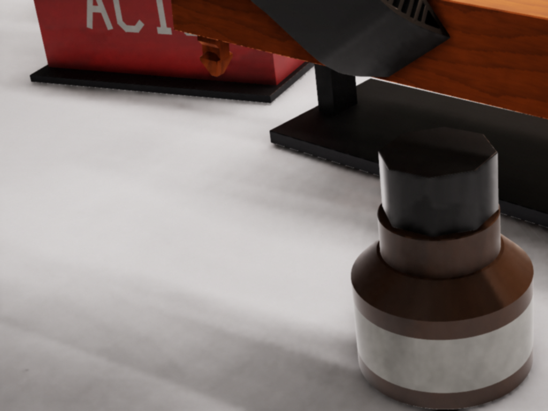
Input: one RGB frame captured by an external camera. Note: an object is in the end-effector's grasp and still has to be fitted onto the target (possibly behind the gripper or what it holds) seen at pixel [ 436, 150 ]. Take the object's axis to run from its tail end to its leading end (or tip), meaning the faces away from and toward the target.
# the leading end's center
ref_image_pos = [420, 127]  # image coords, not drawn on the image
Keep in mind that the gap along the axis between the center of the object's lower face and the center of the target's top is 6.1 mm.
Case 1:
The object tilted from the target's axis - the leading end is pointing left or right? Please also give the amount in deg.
Left, 4.2 degrees

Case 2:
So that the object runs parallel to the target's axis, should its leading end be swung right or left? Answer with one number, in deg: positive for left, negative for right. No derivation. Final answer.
-4.2

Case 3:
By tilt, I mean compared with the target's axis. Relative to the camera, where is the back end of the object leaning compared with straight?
Toward the camera

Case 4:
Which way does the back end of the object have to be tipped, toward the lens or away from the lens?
Away from the lens

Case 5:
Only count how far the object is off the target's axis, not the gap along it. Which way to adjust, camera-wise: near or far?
Near.

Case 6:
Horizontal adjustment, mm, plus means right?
4.0 mm
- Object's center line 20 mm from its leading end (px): [422, 59]
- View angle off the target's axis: 64.5 degrees
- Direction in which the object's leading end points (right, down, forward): [0.04, 0.87, 0.50]
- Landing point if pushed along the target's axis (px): [421, 148]
